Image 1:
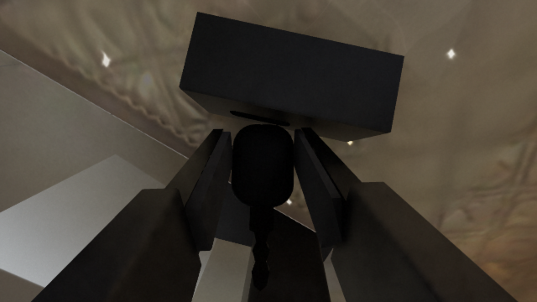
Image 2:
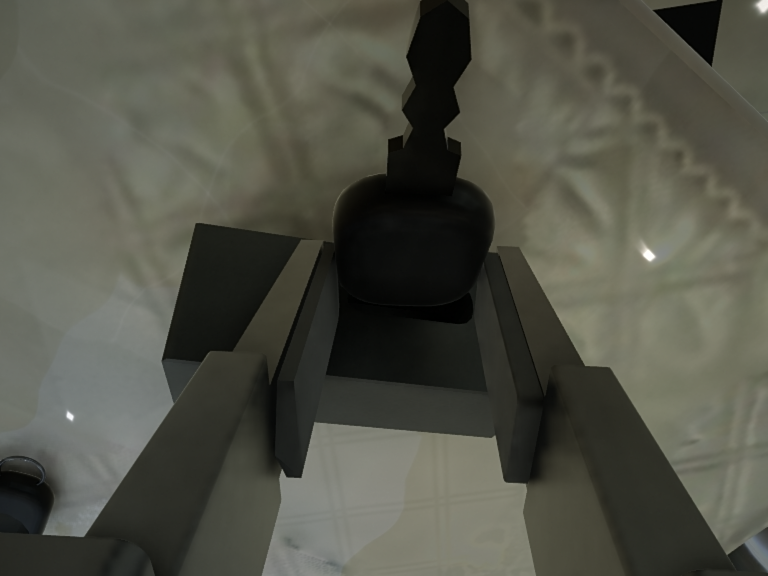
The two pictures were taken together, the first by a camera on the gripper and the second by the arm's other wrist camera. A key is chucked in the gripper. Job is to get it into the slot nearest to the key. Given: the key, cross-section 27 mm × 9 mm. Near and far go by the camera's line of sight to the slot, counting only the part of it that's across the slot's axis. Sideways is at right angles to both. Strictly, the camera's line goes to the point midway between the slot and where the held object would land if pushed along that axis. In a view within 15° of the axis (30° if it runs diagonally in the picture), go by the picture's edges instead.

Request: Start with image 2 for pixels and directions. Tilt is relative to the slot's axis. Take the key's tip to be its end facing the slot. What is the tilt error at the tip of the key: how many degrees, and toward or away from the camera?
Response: 9° away from the camera
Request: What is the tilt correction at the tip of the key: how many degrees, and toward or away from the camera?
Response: 9° toward the camera
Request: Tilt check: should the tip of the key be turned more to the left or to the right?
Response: left
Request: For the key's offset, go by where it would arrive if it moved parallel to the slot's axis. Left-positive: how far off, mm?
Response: 2.1 mm
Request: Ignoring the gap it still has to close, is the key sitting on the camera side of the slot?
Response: Yes
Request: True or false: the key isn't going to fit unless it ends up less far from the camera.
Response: False
